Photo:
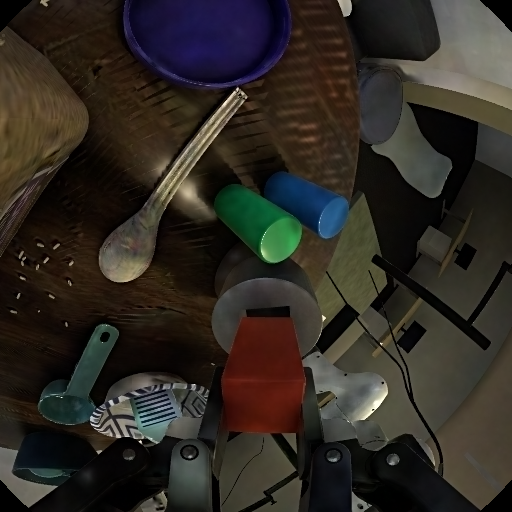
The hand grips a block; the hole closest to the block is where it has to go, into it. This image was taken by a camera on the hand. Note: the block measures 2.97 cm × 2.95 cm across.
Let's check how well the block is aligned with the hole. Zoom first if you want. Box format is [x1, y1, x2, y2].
[170, 272, 410, 512]
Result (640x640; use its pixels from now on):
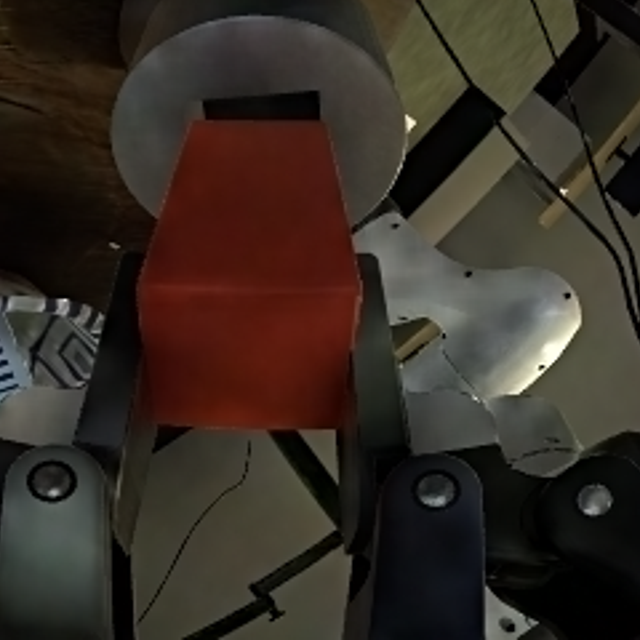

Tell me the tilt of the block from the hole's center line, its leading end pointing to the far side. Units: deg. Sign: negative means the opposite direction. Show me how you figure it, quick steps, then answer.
If it were straight, the block would be seen about 40° from end-on
It's seen about 28° from end-on
Its tail end leans 40 - 28 = 12° to the near side, so its leading end points to the far side
=> 12

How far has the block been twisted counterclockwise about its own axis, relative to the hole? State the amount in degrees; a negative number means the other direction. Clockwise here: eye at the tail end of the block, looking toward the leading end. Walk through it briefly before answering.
Across its leading end, its midline runs from (191, 178) to (324, 180)
Matched to the hole, that would run from (191, 184) to (324, 173)
So it's rolled about 6° clockwise
=> -6

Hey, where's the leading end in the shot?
(257, 180)

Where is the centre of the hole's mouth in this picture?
(258, 152)

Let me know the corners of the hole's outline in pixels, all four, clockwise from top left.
(181, 101), (321, 89), (328, 196), (202, 204)

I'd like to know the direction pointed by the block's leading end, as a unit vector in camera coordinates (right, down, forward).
[0.07, -0.13, 0.99]

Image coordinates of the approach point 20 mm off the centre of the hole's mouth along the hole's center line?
(256, 207)

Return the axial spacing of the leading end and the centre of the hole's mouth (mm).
13.2

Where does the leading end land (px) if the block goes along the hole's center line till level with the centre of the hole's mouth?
(259, 145)
